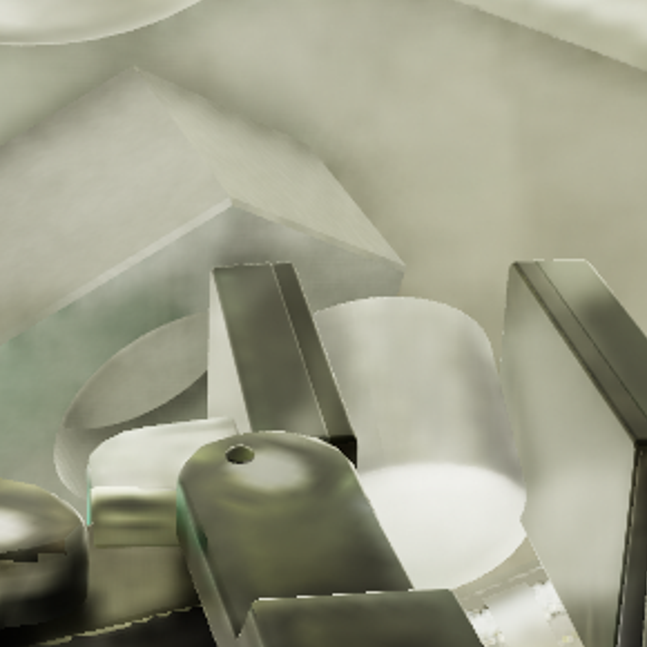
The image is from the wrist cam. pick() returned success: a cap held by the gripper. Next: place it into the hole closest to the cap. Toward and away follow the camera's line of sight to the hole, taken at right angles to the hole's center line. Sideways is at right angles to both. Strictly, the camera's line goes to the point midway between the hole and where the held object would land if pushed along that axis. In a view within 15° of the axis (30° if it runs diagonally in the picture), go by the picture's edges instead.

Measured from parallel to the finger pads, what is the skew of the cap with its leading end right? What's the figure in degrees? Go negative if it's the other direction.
-2

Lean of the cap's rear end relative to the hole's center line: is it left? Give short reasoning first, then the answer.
Leading end at [367, 373]
10 mm back along its center line: [387, 462]
If it were straight, that would be at [423, 448]
The difference has a component of 37.4 px left
At about 11.03 px/mm, that's 37.4 / 11.03 = 3.4 mm
Its rear end leans asin(3.4 / 10) = 20° that way, so its leading end points right
Final answer: Yes
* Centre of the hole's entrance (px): [178, 411]
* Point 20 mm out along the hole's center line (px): [278, 568]
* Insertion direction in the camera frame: [-0.42, -0.62, 0.66]
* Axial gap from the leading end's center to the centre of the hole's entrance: 6.4 mm
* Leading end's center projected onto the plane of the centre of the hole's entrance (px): [334, 328]
